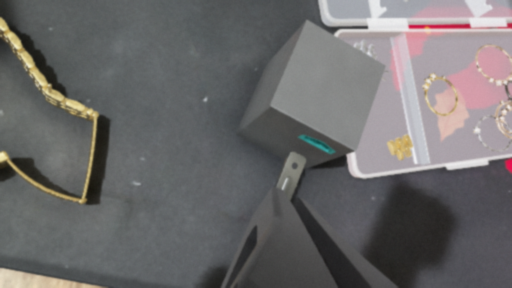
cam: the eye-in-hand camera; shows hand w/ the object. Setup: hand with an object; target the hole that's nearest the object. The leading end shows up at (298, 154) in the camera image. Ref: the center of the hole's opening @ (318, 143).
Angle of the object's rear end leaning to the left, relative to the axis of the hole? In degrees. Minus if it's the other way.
1
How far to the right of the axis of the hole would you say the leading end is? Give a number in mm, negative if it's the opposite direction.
-4.8
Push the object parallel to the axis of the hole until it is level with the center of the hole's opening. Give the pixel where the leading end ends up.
(304, 138)
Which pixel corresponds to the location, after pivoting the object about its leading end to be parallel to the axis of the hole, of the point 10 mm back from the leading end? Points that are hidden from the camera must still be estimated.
(287, 181)
